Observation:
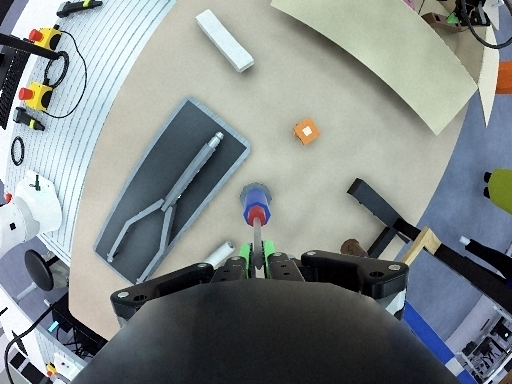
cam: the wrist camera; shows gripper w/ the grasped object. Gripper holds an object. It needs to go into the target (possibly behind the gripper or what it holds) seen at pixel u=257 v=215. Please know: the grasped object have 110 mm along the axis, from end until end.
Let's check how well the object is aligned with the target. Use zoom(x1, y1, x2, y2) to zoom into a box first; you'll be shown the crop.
zoom(200, 160, 300, 260)
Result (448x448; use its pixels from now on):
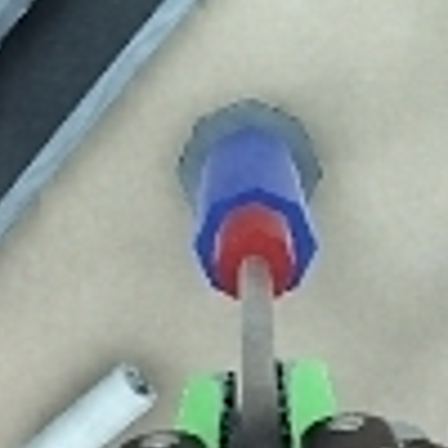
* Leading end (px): (253, 238)
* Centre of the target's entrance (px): (255, 246)
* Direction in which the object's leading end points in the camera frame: [-0.01, -0.26, 0.97]
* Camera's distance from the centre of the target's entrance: 25.8 cm
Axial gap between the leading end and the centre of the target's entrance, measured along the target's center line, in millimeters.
Unclear at this size: roughly 0 to 21 mm. A closer look would settle it.
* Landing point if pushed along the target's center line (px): (253, 232)
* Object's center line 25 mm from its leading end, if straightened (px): (256, 271)
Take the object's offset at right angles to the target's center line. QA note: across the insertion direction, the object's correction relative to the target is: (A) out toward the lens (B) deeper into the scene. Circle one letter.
B
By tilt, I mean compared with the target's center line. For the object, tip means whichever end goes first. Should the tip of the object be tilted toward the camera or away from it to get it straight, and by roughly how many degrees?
Away from the camera, 2°
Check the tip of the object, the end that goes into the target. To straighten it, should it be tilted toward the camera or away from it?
Away from it
